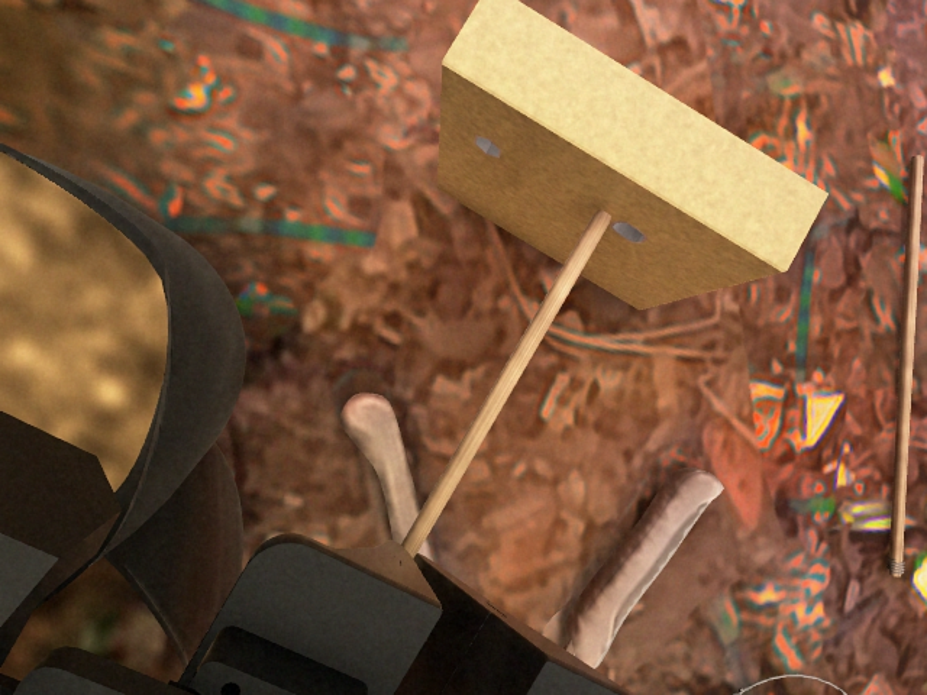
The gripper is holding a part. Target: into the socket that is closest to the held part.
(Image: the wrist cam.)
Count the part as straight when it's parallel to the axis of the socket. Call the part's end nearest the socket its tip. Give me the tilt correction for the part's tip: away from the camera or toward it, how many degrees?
Away from the camera, 3°
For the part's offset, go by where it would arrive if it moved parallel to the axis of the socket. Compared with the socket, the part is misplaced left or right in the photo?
Left
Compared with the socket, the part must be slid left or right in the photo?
Right
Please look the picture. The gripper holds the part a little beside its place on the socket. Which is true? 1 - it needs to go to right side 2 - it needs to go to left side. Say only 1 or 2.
1
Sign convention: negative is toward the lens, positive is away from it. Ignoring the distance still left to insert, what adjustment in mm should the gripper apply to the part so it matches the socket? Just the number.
5.8
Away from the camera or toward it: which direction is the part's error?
Toward the camera.
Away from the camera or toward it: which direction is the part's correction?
Away from the camera.
